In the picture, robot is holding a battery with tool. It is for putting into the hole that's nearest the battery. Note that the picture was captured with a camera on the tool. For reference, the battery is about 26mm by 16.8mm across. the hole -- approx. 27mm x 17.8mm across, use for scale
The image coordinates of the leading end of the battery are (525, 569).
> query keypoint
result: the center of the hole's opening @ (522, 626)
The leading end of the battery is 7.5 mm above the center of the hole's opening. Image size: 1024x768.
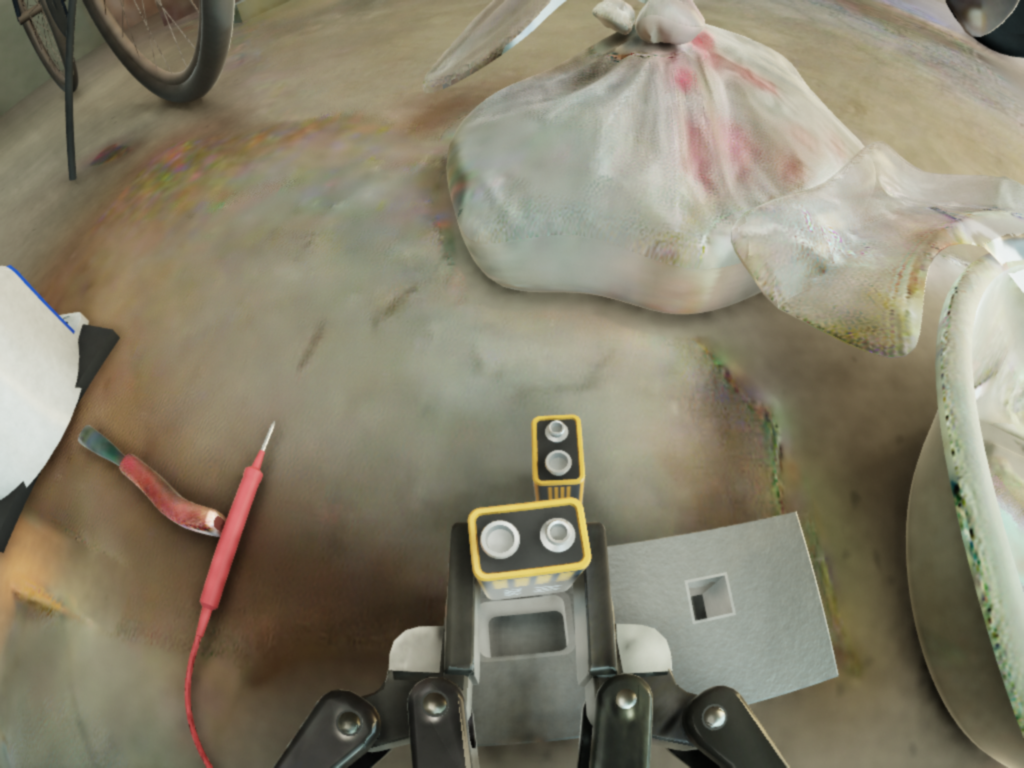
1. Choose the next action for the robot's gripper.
Swing the battery's back end 4° to the left and 6° toward the top of the picture, pivoting on its leading end. Shift the battery 1.7 mm to the left and 16.5 mm toward the bottom of the picture. Then guide it straight in.

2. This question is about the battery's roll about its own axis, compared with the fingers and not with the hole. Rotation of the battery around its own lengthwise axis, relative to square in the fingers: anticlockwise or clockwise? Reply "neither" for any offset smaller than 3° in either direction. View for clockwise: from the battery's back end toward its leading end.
anticlockwise

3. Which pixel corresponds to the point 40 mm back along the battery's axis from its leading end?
(528, 542)

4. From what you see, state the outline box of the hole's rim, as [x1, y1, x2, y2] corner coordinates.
[476, 594, 569, 658]

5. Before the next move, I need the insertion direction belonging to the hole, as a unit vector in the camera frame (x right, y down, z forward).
[0.08, 0.57, 0.82]

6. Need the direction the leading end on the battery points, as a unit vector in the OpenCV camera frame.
[0.01, 0.49, 0.87]

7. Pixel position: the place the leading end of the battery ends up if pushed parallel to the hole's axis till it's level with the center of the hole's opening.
(527, 575)

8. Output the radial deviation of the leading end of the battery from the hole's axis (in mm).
16.6 mm
